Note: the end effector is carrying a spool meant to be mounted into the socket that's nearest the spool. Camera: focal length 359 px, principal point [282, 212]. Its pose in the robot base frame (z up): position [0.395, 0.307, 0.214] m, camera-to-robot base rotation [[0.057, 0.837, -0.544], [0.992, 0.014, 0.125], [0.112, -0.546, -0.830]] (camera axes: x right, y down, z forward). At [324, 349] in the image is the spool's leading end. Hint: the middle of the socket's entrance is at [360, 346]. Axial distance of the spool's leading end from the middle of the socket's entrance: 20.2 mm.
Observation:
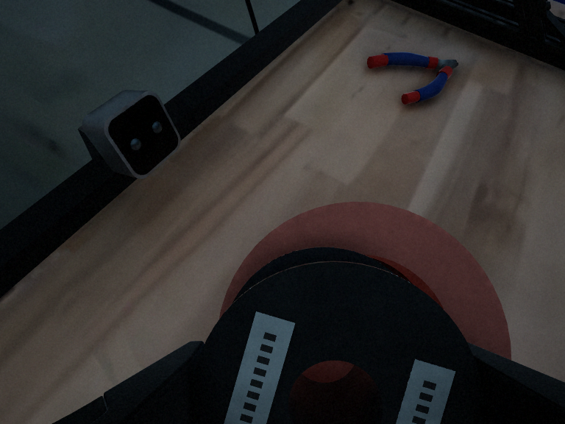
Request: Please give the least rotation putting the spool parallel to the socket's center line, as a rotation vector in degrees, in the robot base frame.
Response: [0, -8, -2]
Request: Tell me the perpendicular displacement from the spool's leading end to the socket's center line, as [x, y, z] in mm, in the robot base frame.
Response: [4.1, 15.4, 1.1]
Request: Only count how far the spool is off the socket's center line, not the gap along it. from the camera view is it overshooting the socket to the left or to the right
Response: to the left
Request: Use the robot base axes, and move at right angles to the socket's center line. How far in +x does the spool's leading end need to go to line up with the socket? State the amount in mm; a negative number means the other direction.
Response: 4.1
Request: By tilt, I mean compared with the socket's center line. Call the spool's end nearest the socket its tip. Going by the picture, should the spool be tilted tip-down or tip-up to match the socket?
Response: tip-down
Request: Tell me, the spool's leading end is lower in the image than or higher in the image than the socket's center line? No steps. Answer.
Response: Higher
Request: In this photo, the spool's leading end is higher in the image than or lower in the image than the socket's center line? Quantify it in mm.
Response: 3.2 mm higher
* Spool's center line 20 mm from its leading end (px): [329, 376]
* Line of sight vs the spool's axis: 22°
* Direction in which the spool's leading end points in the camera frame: [0.04, -0.01, 1.00]
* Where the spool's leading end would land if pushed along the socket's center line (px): [321, 337]
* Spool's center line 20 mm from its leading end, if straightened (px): [328, 366]
